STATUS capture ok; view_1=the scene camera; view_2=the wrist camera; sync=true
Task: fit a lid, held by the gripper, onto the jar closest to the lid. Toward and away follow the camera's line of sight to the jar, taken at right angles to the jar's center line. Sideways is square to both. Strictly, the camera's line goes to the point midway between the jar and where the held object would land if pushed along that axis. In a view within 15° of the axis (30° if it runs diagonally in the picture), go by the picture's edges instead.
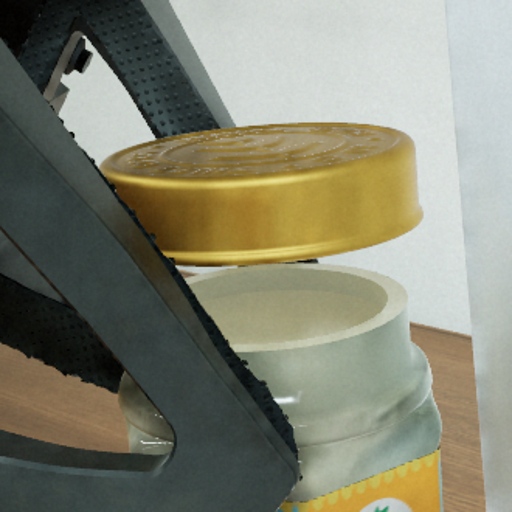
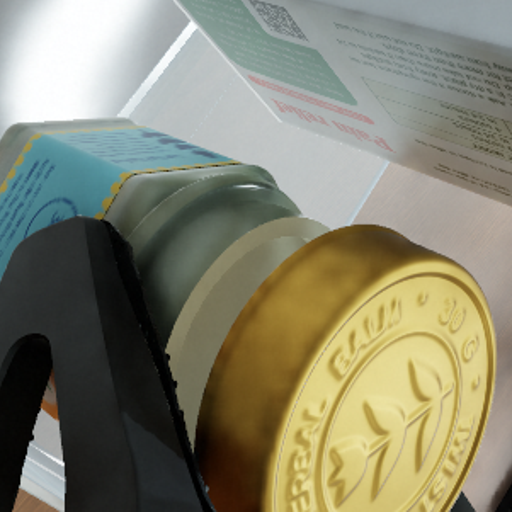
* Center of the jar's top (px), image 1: (267, 303)
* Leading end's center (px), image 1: (261, 229)
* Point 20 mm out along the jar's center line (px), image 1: (255, 149)
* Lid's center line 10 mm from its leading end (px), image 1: (255, 150)
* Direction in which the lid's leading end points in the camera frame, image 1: [0.09, 0.97, 0.24]
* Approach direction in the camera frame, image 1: [0.09, 0.95, 0.30]
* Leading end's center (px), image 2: (326, 388)
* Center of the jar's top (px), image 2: (266, 354)
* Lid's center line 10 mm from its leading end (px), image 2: (392, 429)
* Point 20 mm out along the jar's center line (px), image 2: (396, 428)
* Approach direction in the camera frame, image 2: [-0.67, -0.15, 0.73]
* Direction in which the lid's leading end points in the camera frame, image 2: [-0.63, -0.15, 0.76]
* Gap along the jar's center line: 10 mm
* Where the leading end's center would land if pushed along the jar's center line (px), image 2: (266, 355)
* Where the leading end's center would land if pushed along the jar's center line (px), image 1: (267, 304)
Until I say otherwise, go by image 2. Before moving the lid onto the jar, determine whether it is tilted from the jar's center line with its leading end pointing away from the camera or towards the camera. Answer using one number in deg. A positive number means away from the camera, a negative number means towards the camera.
3
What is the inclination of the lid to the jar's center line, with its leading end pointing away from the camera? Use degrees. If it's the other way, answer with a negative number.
3
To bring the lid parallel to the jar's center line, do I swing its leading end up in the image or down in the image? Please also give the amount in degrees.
Down, 1°
